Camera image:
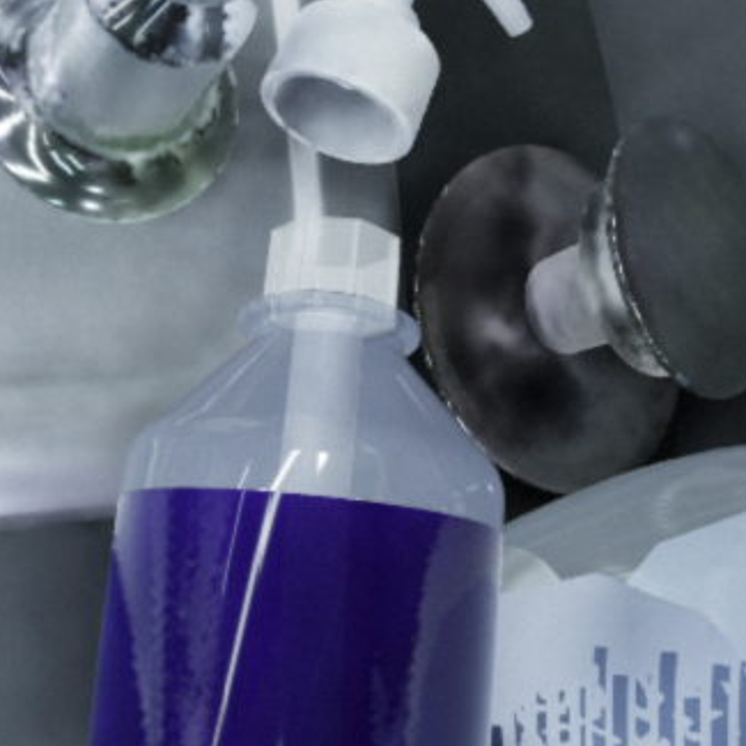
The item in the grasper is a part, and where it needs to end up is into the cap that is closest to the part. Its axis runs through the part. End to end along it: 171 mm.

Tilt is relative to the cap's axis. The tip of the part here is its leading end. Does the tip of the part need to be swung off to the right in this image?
Yes.

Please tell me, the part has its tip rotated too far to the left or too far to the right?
Too far to the left.

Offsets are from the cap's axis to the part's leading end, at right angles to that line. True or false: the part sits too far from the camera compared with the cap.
False
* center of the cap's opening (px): (334, 119)
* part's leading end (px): (336, 245)
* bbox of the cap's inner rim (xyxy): [272, 75, 398, 158]
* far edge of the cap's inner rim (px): (323, 149)
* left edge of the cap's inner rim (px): (272, 92)
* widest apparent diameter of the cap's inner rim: 134 px
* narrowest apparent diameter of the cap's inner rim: 68 px
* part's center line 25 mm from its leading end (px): (319, 423)
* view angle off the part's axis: 65 degrees
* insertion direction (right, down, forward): [0.35, -0.84, 0.41]
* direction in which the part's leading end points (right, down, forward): [0.09, -0.90, 0.43]
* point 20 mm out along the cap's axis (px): (283, 232)
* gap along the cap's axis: 0.0199 m
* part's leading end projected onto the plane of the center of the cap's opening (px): (384, 130)
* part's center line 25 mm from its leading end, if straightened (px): (268, 411)
